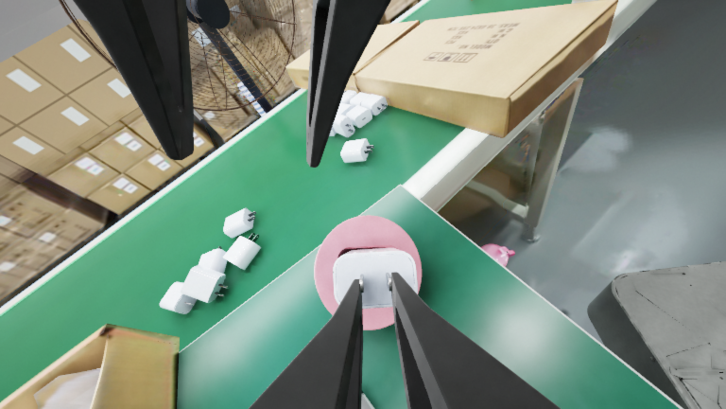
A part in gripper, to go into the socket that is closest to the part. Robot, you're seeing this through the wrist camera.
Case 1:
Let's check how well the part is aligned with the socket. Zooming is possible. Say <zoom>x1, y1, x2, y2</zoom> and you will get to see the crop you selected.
<zoom>300, 190, 460, 350</zoom>
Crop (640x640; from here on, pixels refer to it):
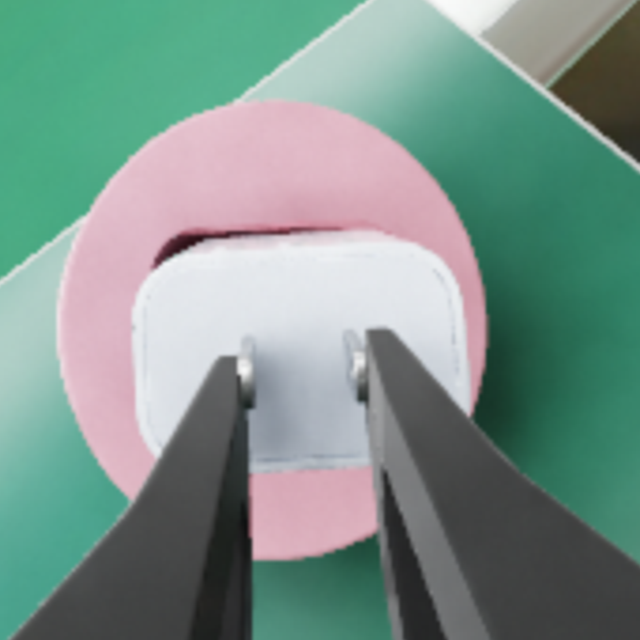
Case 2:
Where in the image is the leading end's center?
x=294, y=315
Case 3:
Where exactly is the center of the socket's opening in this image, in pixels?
x=284, y=316
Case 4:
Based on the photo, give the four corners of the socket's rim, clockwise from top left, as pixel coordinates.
x=146, y=230, x=400, y=215, x=420, y=400, x=154, y=428
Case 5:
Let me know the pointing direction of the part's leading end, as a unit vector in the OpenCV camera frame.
[0.03, 0.14, 0.99]
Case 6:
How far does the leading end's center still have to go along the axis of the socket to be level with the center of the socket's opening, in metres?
Can't tell exactly when looking along the axis: about 0.000 to 0.014 m. A side view would help.
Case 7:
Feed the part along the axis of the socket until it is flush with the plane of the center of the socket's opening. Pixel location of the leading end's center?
x=284, y=315
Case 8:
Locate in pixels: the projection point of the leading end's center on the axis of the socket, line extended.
x=294, y=316
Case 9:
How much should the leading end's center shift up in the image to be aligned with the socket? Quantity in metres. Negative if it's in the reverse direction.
0.000
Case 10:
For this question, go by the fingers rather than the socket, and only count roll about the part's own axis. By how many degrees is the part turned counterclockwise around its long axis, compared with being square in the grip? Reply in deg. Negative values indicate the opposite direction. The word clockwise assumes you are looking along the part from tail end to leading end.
1
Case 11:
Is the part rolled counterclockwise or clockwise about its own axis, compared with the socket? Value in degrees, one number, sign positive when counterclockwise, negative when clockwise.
0
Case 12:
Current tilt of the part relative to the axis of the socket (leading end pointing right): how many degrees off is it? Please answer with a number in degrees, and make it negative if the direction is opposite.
14
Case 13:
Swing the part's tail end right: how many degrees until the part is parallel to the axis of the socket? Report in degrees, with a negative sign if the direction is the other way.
14
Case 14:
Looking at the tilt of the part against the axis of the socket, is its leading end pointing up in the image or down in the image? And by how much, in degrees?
Up, 6 deg
